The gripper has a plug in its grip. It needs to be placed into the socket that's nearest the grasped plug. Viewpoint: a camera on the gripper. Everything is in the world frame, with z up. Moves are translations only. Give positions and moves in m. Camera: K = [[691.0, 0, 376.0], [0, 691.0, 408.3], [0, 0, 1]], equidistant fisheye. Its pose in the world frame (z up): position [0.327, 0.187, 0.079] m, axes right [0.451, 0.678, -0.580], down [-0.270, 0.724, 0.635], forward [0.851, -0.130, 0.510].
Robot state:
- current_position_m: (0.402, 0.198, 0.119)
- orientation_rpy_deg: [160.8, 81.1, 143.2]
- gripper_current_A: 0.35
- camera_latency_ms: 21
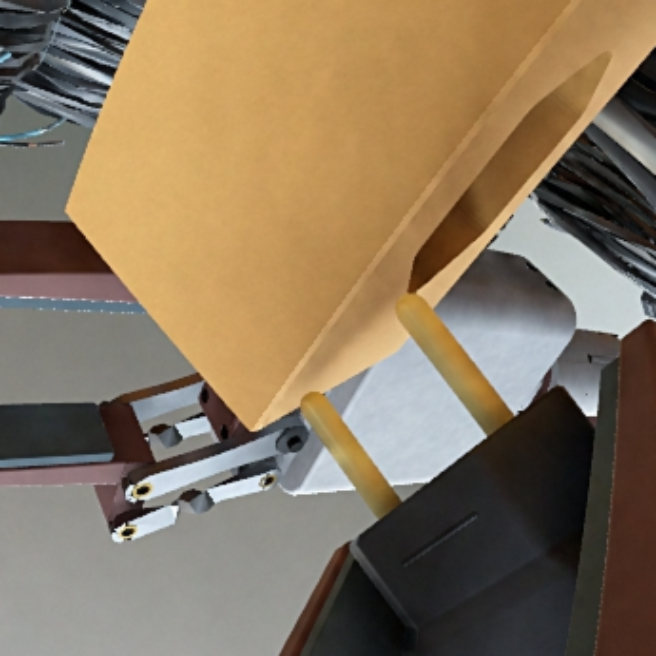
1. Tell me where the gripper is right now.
(0.402, 0.198, 0.119)

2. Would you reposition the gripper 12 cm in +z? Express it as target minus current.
(0.000, 0.000, 0.120)
